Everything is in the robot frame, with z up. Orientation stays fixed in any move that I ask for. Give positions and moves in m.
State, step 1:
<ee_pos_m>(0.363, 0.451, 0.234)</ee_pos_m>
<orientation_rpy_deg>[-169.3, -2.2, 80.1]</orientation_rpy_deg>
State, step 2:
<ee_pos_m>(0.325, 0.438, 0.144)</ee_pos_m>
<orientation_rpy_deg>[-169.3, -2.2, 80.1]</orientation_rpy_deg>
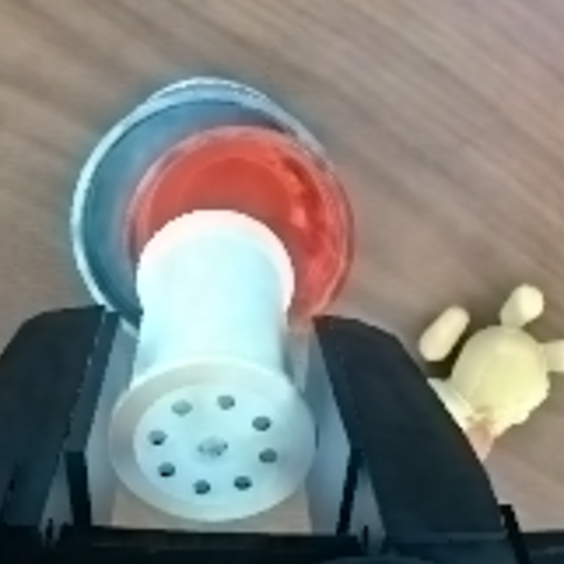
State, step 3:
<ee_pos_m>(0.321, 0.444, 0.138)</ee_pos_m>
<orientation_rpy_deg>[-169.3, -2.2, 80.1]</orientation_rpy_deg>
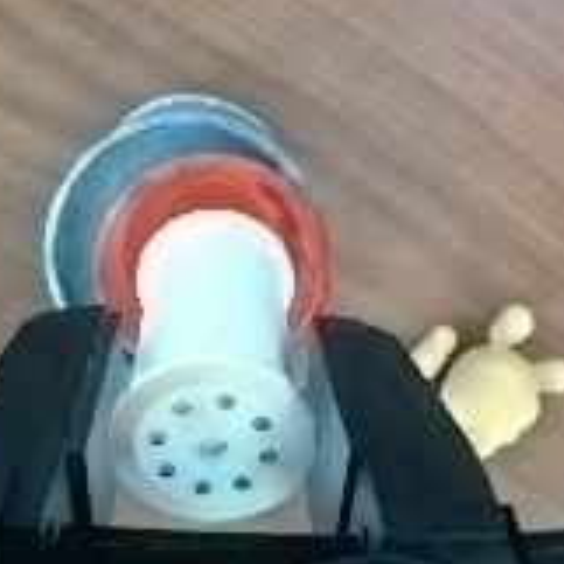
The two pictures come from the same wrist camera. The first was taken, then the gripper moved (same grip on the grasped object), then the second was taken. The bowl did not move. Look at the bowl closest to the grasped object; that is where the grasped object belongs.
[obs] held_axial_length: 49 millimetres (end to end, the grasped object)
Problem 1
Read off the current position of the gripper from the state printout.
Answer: (0.321, 0.444, 0.138)
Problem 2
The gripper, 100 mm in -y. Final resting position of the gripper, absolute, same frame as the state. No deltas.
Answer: (0.321, 0.344, 0.138)
